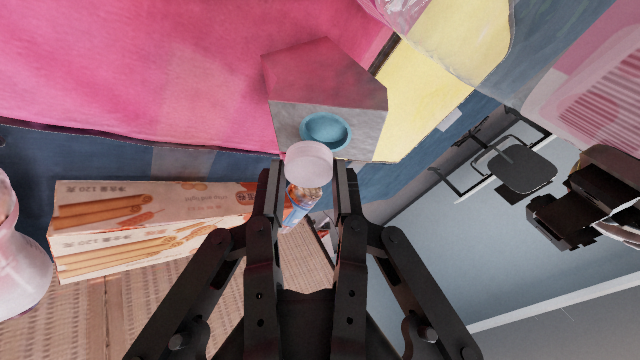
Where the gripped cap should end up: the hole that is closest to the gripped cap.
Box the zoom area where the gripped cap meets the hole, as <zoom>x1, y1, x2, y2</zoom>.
<zoom>280, 90, 380, 190</zoom>
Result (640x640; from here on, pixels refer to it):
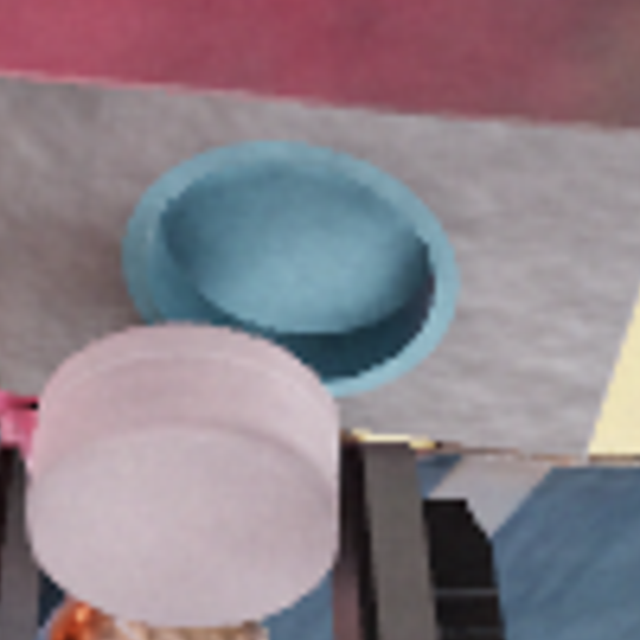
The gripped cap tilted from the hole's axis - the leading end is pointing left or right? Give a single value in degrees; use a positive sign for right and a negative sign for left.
-7
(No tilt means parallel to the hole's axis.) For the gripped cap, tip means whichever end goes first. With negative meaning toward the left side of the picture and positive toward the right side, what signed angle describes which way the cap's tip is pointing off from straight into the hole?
-7°
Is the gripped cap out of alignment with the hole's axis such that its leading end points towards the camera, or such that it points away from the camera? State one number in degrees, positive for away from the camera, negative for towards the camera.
+4
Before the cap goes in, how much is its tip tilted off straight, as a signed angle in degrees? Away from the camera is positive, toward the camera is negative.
+4°
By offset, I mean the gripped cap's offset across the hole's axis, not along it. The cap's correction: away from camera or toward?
Toward the camera.
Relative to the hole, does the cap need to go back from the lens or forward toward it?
Forward toward the lens, 3 mm.
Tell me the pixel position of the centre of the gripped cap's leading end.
(188, 435)
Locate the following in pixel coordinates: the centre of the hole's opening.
(288, 283)
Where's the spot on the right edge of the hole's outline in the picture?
(429, 314)
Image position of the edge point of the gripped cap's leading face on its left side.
(37, 417)
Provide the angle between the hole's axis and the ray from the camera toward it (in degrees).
43°
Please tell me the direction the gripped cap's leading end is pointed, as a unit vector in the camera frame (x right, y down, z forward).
[0.01, -0.80, 0.60]
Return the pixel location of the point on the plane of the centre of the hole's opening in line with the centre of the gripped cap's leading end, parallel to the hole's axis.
(223, 286)
